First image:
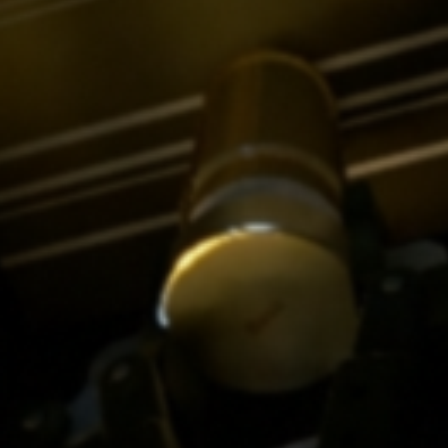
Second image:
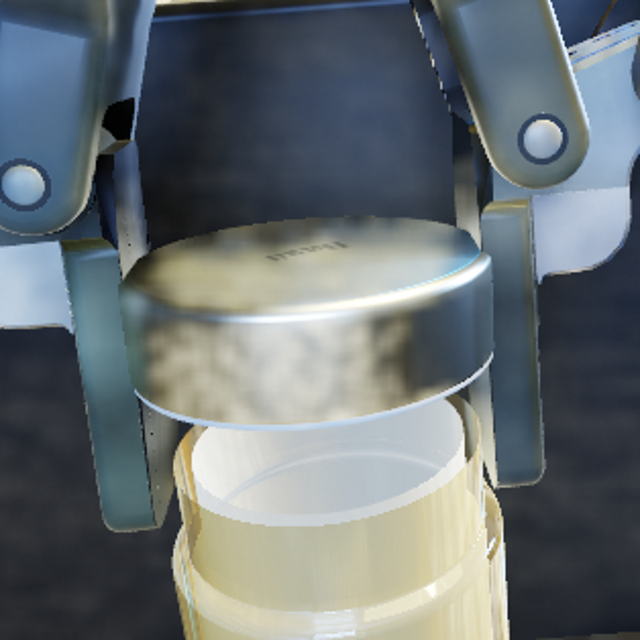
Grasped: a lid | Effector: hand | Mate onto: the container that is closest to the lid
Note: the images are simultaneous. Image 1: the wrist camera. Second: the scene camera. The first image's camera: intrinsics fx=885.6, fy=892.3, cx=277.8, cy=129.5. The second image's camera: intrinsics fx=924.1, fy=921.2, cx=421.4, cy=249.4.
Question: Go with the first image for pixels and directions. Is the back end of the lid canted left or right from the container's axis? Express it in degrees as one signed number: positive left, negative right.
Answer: 0.0
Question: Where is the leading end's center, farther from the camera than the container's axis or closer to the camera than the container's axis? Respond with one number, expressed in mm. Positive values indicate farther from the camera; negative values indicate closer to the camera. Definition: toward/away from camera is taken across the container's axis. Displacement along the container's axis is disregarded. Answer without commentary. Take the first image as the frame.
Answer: -0.5
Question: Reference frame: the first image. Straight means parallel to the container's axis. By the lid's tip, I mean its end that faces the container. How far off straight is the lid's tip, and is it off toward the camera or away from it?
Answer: 3.9°, toward the camera
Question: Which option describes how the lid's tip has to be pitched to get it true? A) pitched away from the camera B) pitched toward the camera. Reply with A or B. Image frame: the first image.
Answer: A
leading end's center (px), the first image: (265, 277)
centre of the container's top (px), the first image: (266, 226)
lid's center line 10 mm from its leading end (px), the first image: (264, 306)
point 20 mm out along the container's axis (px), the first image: (265, 271)
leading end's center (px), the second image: (316, 354)
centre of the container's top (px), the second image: (337, 513)
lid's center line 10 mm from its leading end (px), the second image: (309, 277)
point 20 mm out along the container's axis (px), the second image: (321, 376)
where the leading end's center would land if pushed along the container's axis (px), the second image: (335, 515)
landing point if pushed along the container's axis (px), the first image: (266, 224)
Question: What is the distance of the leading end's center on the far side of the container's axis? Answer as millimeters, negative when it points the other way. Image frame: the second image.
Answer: -0.4
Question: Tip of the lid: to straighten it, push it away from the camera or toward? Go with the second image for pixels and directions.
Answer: Away
